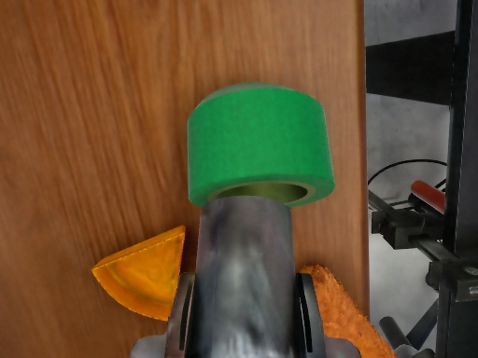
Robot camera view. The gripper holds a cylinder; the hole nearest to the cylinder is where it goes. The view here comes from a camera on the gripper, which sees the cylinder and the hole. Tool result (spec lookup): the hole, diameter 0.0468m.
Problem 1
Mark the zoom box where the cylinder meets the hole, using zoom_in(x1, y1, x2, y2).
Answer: zoom_in(100, 98, 360, 358)
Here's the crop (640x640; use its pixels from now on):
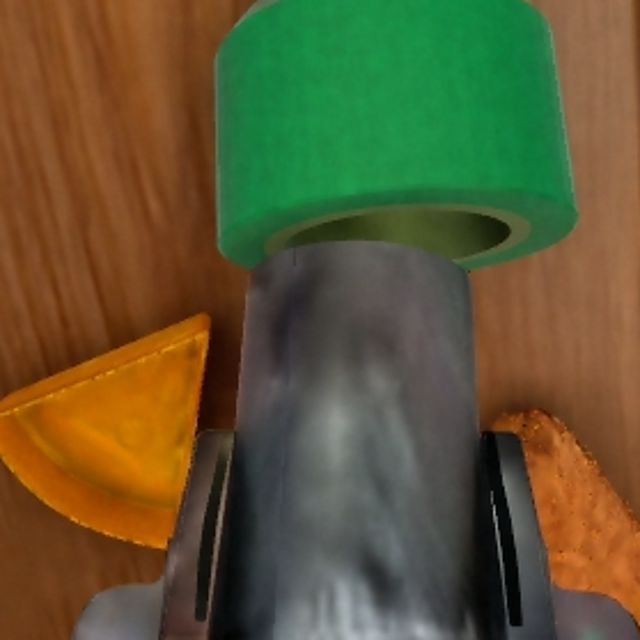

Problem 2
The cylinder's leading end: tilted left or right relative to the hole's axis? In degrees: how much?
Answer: 4° right
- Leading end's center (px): (359,288)
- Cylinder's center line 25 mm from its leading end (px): (357,418)
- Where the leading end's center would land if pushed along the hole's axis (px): (355,230)
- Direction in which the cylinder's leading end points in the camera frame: [0.03, -0.88, 0.47]

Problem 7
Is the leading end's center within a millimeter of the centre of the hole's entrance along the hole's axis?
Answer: No
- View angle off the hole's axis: 76°

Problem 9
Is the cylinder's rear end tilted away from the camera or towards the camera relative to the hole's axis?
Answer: Towards
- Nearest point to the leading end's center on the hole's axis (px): (401,296)
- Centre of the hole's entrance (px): (396,242)

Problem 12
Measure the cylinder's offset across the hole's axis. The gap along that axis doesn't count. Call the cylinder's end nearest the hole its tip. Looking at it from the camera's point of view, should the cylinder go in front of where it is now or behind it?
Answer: behind
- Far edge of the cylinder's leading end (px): (362,326)
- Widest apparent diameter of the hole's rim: 227 px
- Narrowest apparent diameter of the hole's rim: 56 px
